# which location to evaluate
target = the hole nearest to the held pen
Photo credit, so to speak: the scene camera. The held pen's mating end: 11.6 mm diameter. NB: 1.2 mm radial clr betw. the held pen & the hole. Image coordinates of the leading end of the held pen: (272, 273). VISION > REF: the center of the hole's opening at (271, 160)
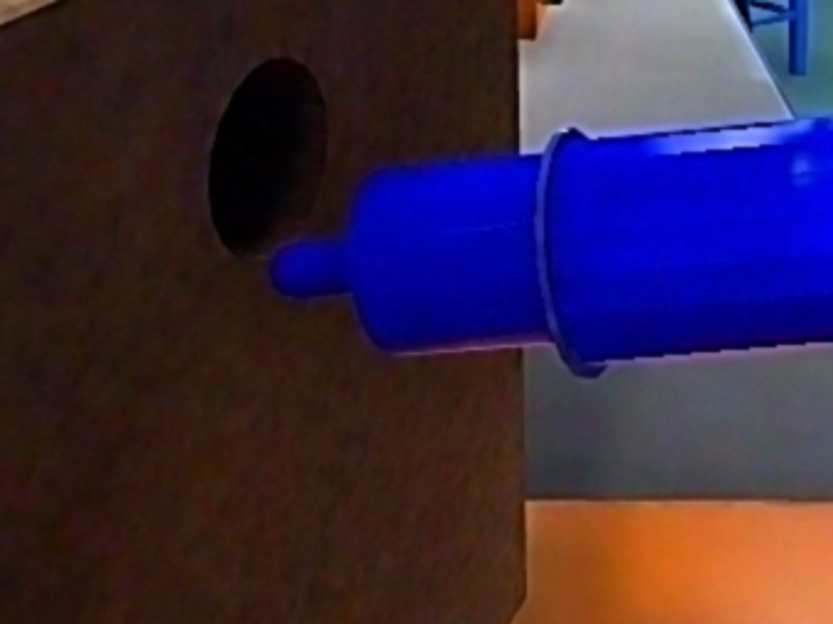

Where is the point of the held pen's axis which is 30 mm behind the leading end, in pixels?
(732, 231)

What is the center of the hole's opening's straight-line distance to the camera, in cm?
10.7 cm

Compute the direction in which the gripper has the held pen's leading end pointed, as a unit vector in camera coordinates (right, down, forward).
[-0.98, 0.10, 0.19]

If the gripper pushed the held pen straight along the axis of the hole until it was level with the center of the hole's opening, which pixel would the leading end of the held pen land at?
(207, 259)

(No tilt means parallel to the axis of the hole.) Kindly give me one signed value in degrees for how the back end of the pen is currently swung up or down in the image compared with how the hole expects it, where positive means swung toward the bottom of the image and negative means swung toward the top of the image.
-16°

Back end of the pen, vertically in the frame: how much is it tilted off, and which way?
16°, up

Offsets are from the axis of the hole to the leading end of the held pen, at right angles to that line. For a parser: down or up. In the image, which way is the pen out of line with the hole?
down

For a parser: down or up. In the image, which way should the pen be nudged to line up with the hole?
up

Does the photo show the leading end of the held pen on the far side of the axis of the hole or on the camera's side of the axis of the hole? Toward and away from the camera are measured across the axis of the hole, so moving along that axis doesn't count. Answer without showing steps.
camera's side

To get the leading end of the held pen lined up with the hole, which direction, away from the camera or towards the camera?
away

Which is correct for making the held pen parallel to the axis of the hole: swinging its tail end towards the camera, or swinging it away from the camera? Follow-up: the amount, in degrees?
towards, 1 deg

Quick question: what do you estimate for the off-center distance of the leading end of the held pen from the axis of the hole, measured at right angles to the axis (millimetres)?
8.7 mm
